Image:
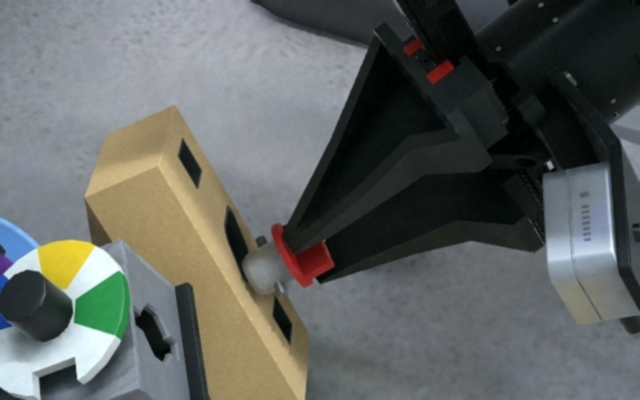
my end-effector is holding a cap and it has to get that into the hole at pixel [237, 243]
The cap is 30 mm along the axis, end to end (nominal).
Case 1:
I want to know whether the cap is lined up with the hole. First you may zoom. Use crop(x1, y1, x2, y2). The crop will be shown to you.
crop(120, 160, 360, 400)
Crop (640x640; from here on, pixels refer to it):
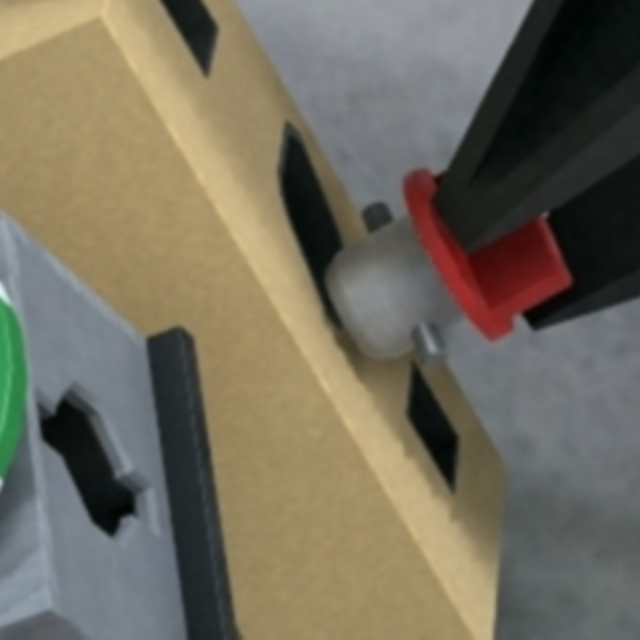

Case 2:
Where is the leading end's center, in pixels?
(348, 314)

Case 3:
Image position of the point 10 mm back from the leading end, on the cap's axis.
(410, 280)

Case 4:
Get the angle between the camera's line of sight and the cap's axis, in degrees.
78°

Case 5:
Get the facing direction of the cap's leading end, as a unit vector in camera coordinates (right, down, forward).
[-0.86, 0.48, 0.14]

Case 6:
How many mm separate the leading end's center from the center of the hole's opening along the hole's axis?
1.9 mm

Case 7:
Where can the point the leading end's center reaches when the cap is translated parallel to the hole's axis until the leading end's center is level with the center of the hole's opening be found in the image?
(337, 319)

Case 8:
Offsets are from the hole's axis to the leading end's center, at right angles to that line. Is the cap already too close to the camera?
Yes

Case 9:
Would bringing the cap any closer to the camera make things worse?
Yes

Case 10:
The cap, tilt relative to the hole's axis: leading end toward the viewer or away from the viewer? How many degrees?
Toward, 6°

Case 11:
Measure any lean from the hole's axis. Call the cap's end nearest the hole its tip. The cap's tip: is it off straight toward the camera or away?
Toward, by 6°.

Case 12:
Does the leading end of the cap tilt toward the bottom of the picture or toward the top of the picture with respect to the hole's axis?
Down

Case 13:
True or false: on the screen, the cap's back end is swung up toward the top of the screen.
True
